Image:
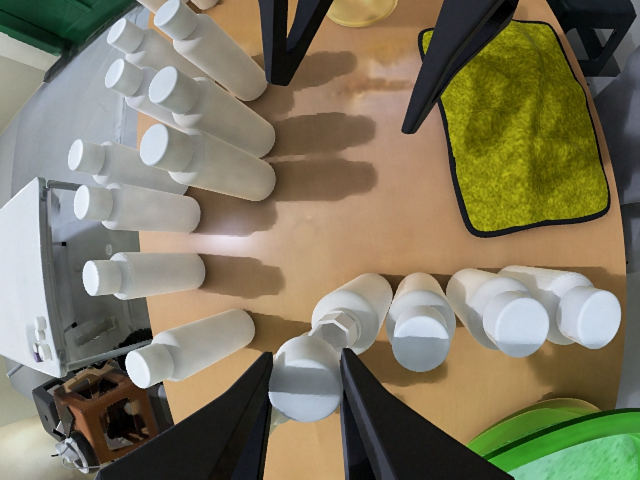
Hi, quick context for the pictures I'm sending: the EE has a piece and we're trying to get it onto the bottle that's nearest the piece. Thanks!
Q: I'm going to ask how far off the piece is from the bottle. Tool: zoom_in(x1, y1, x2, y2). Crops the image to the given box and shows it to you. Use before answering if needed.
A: zoom_in(250, 300, 370, 420)
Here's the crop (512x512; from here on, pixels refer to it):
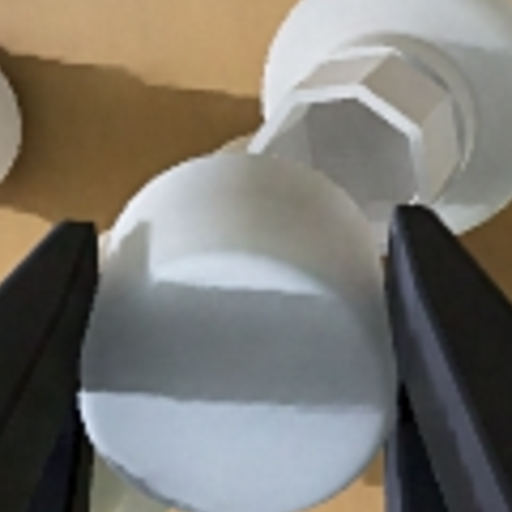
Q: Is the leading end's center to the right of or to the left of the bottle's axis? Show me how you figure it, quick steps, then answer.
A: Leading end at [243, 277], bottle at [339, 173]
Gap along the axis ≈ 19.4 mm
Pushed straight on, it lands at [305, 211]
Its miss has a component of 33.8 px left
Scale that way ≈ 9.36 px/mm
Offset = 33.8 / 9.36 = 3.6 mm
Final answer: Left
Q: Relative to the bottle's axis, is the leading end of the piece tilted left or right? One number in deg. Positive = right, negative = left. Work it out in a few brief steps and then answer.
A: Leading end at [243, 277]
20 mm back along its center line: [237, 383]
If it were straight, that would be at [158, 364]
The difference has a component of 75.0 px right
At about 12.19 px/mm, that's 75.0 / 12.19 = 6.2 mm
Its back end leans asin(6.2 / 20) = 18° that way, so its leading end points left
Final answer: -18
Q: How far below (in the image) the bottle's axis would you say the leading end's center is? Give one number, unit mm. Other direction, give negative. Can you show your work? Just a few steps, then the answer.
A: Leading end at [243, 277], bottle at [339, 173]
Gap along the axis ≈ 19.4 mm
Pushed straight on, it lands at [305, 211]
Its miss has a component of 40.9 px toward the bottom of the picture
Scale that way ≈ 9.03 px/mm
Offset = 40.9 / 9.03 = 4.5 mm
Final answer: 4.5
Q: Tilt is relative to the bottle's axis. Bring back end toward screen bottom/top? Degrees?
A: Toward screen top, 3°
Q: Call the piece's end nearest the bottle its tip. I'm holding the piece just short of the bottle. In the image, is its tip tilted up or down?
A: Up
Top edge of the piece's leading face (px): [242, 149]
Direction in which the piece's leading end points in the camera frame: [-0.01, -0.05, 1.00]
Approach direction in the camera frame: [0.29, 0.01, 0.96]
